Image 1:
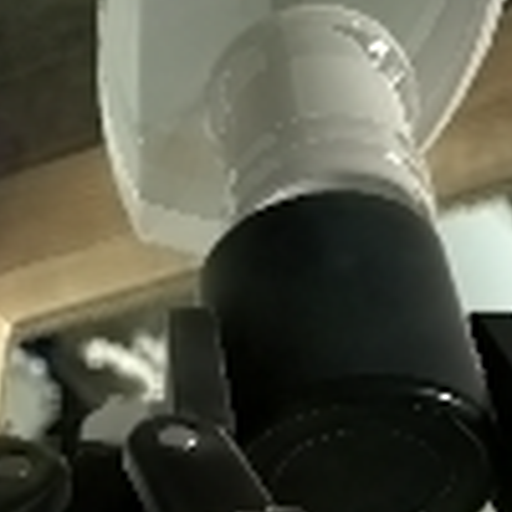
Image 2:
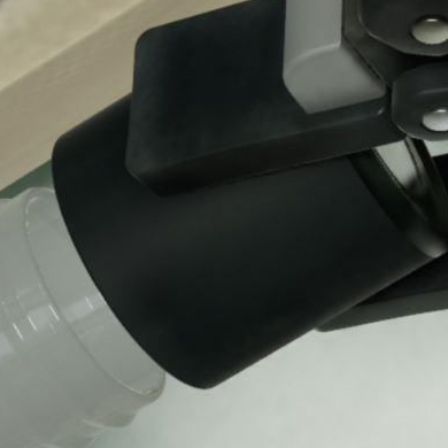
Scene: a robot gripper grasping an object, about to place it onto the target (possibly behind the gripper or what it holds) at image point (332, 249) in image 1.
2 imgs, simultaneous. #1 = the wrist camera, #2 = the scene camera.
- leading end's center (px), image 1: [321, 287]
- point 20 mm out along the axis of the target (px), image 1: [348, 335]
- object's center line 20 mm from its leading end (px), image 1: [337, 376]
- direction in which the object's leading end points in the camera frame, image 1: [-0.01, -0.69, 0.72]
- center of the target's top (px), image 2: [97, 292]
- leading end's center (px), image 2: [138, 262]
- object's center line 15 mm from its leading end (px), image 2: [226, 210]
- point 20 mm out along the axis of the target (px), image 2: [216, 222]
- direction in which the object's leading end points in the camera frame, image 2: [-0.85, 0.46, 0.26]
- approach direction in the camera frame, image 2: [-0.85, 0.47, 0.25]
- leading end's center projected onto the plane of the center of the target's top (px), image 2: [102, 284]
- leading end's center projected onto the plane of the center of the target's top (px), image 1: [317, 261]
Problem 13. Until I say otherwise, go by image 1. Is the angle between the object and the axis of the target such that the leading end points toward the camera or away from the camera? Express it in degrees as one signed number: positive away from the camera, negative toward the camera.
0
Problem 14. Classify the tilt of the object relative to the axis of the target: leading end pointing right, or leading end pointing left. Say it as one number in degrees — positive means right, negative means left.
0
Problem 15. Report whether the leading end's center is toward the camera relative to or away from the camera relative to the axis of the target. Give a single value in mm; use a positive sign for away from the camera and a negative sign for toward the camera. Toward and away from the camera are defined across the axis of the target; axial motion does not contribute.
+2.0
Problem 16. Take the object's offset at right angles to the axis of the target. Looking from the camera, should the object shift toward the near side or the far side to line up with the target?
Near side
